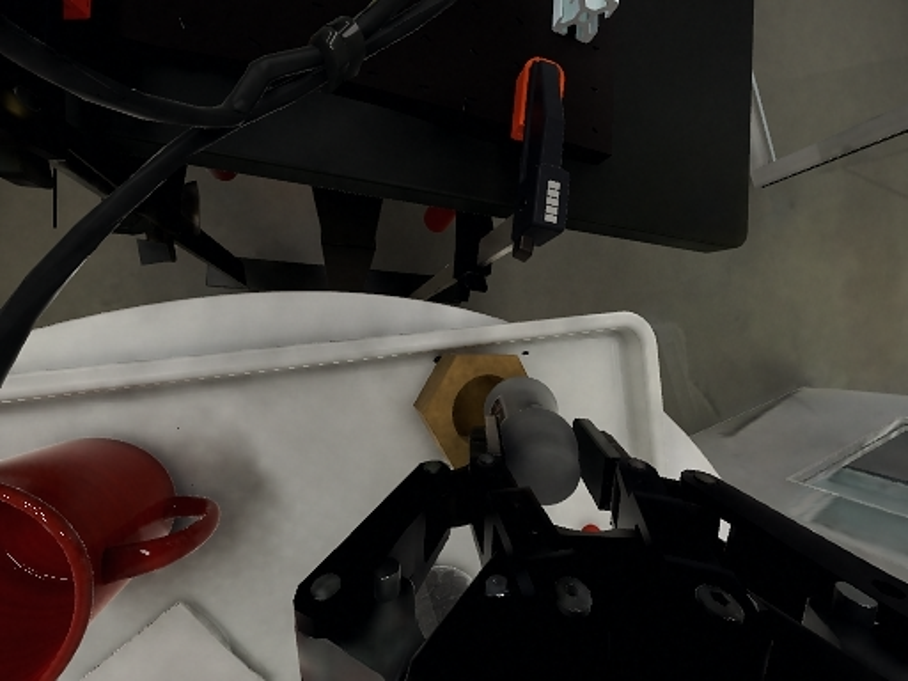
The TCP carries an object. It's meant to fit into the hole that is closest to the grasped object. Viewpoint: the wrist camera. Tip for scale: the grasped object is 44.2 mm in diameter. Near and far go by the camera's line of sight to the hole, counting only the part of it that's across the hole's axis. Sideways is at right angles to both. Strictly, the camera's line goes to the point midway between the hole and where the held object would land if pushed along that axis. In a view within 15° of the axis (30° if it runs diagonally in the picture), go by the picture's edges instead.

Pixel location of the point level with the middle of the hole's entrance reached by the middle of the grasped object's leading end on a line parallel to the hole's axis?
(511,407)
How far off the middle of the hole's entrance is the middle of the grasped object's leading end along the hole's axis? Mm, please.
Unclear at this size: roughly 7 to 30 mm. A closer look would help.
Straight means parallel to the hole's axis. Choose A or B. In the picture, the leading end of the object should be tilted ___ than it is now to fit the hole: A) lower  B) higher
A
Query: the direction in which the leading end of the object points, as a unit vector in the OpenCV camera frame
[0.04, -0.17, 0.98]
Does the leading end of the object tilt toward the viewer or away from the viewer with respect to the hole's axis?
away
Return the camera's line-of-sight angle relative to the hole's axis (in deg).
25°
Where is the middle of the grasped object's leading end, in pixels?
(520,411)
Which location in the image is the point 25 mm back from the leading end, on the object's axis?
(527,428)
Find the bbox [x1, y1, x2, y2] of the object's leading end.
[483, 375, 556, 445]
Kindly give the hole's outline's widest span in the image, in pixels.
75 px
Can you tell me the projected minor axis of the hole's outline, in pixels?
68 px
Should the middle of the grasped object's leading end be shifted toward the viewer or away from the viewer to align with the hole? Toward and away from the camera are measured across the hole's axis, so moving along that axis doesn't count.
toward
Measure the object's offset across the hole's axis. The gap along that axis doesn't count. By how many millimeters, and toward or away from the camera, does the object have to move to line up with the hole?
14 mm toward the camera.
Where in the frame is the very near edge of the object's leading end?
(488,394)
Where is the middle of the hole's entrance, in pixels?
(487,411)
